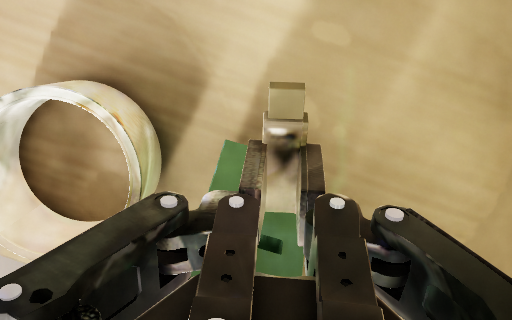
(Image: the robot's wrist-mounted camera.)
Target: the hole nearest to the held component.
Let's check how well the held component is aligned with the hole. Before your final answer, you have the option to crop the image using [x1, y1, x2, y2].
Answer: [200, 70, 420, 290]
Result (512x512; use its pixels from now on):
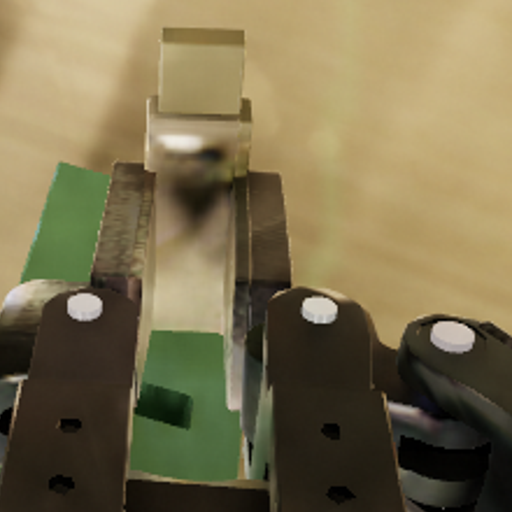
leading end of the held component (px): [185, 319]
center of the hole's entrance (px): [147, 400]
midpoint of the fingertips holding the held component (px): [193, 213]
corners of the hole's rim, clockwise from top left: [105, 371], [193, 396], [189, 430], [98, 404]
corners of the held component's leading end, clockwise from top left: [140, 303], [230, 306], [231, 336], [140, 333]
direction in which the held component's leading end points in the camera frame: [-0.02, 0.77, 0.64]
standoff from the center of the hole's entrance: 19.7 mm
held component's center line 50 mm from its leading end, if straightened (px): [279, 79]
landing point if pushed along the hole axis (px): [156, 395]
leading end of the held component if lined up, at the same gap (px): [176, 324]
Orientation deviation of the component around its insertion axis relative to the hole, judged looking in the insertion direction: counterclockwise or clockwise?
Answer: counterclockwise
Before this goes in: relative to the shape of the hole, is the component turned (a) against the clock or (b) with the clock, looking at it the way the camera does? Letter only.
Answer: a
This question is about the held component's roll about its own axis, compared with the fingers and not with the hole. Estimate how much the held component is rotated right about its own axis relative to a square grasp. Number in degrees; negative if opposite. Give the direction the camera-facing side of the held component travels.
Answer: 2
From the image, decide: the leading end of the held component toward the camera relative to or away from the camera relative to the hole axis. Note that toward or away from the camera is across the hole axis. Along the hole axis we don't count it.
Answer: away
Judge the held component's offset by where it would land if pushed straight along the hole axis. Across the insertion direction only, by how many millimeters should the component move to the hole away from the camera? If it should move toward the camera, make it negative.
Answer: -1.9 mm
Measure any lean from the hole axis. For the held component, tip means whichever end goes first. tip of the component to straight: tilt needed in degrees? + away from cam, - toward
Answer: -4°
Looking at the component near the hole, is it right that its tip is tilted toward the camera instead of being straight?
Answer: No
